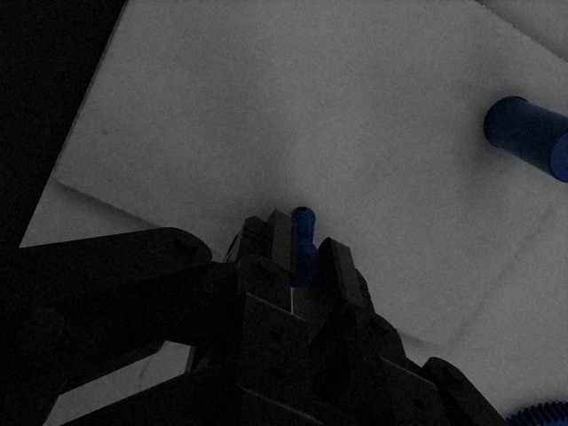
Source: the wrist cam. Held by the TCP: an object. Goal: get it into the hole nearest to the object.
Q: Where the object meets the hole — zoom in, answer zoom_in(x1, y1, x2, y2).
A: zoom_in(230, 160, 330, 260)
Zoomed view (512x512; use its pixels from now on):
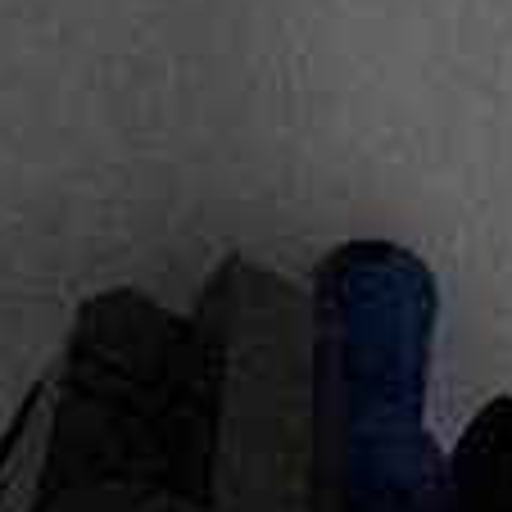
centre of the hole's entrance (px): (367, 306)
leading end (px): (370, 316)
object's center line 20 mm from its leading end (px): (344, 483)
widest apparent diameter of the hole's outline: 140 px
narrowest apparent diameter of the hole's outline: 126 px
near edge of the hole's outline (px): (344, 245)
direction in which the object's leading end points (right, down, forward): [0.10, -0.46, 0.88]
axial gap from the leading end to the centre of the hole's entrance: 1.6 mm
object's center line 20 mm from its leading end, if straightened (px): (421, 453)
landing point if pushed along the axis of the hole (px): (366, 306)

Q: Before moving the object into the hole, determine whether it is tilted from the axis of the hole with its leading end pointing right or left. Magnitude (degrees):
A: right, 14 deg

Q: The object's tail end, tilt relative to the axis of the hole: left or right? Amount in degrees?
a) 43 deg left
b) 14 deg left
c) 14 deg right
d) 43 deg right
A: b
